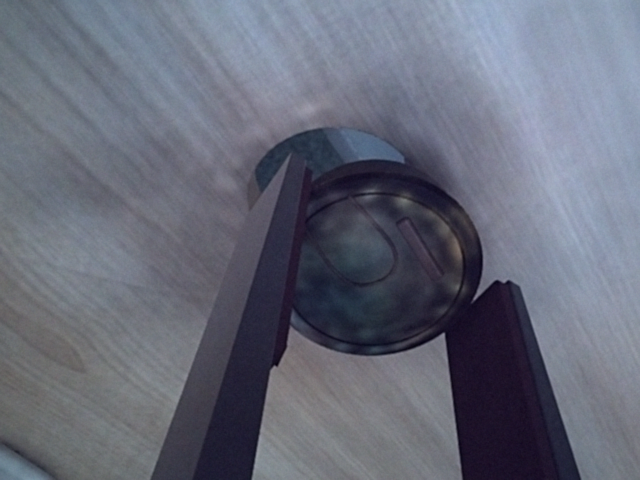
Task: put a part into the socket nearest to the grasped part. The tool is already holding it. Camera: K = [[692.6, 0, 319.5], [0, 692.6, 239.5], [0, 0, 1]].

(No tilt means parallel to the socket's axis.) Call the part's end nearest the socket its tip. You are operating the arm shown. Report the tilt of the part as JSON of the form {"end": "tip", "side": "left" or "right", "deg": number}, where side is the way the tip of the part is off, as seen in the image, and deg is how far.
{"end": "tip", "side": "left", "deg": 2}
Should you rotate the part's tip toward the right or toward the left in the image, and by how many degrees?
Toward the right, 2°
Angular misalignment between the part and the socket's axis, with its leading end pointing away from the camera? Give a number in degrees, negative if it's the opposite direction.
8
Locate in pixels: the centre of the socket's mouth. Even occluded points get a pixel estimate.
(333, 203)
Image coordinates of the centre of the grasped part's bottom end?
(372, 239)
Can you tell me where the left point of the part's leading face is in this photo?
(285, 240)
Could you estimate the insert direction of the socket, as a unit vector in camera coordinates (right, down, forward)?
[0.03, -0.62, 0.78]
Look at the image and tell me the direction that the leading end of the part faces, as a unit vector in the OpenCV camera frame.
[0.01, -0.51, 0.86]
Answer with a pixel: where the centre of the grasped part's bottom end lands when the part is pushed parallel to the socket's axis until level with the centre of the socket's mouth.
(370, 202)
